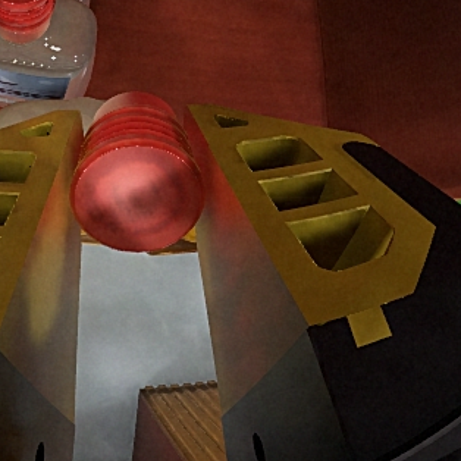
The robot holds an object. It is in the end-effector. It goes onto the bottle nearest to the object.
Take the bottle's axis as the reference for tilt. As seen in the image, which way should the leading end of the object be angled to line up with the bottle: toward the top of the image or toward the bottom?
bottom
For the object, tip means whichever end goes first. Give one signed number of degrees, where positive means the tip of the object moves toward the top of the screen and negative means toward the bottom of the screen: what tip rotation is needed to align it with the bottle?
-25.2
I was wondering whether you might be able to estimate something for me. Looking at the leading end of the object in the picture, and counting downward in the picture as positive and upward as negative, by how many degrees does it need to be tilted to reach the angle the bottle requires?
+25.2°
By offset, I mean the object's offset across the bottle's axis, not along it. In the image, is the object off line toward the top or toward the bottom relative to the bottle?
Toward the bottom
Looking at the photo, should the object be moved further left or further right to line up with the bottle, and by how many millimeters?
Further left, 10.5 mm
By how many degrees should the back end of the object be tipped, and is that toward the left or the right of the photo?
10.3°, toward the right.
